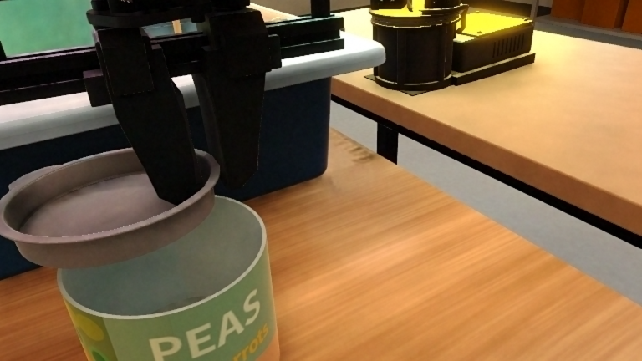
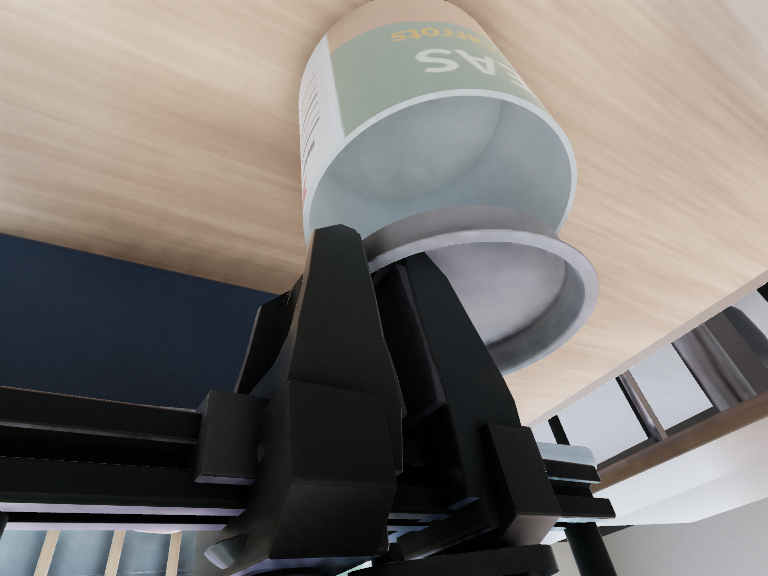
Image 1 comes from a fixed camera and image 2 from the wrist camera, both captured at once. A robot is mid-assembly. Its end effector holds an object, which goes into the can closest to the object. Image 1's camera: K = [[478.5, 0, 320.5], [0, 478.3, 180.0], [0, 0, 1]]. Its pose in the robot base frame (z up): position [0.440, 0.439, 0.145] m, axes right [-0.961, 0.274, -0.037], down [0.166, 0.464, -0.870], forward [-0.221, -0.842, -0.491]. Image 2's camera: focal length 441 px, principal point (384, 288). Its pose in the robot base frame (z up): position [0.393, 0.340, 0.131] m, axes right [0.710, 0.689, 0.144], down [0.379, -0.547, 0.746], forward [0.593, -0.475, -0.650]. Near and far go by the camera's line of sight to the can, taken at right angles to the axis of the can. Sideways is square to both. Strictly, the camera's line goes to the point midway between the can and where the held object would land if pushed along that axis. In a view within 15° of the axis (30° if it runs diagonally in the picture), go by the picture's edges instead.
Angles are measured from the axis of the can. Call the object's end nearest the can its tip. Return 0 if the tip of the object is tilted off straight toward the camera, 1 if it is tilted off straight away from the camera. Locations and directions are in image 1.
0

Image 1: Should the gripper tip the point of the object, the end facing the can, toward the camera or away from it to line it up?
Away from it

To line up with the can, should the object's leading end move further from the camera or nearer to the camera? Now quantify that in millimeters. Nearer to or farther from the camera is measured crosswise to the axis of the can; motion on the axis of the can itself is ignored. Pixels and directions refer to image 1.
Nearer, 13.3 mm

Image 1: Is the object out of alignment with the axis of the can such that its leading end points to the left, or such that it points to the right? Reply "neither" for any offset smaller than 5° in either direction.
neither

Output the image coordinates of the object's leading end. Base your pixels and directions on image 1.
(121, 213)

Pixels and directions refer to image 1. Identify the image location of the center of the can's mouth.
(166, 245)

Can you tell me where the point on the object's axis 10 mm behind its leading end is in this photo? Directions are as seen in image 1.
(113, 185)

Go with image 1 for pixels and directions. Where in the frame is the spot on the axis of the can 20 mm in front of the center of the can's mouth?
(153, 190)

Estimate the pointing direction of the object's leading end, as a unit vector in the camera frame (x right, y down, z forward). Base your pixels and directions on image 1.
[0.08, 0.90, 0.43]

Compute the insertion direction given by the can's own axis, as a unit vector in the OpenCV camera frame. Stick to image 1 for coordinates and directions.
[0.04, 0.87, 0.49]

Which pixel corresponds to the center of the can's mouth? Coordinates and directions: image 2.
(441, 224)

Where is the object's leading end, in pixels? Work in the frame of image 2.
(445, 294)

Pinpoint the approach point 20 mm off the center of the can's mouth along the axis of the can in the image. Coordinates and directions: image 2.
(463, 288)

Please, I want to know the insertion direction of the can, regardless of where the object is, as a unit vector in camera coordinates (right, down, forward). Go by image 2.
[-0.14, -0.75, 0.65]

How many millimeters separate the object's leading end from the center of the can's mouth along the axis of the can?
7.5 mm

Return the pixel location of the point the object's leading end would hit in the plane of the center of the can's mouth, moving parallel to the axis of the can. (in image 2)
(438, 273)

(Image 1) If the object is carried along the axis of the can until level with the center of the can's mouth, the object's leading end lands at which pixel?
(127, 232)
